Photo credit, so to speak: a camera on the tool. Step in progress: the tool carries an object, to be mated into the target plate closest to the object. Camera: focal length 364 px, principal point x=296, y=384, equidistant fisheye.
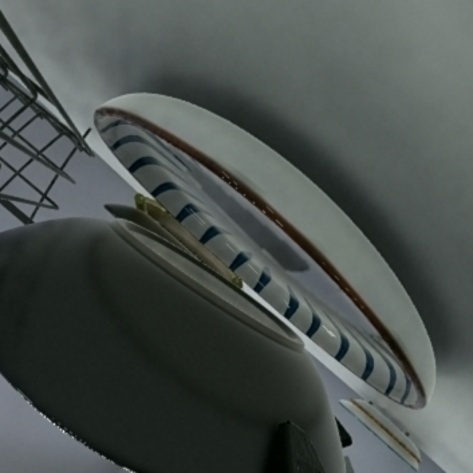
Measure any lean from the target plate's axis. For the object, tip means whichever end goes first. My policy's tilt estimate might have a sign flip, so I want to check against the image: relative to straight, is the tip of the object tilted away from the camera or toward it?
The tip is tilted toward the camera.
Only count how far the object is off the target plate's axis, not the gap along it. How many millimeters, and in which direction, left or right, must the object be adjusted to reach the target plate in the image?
10.2 mm, right
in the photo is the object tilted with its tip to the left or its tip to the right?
left
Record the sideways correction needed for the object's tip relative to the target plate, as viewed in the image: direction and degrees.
Right, 7°
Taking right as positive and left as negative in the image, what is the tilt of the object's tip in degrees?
-7°
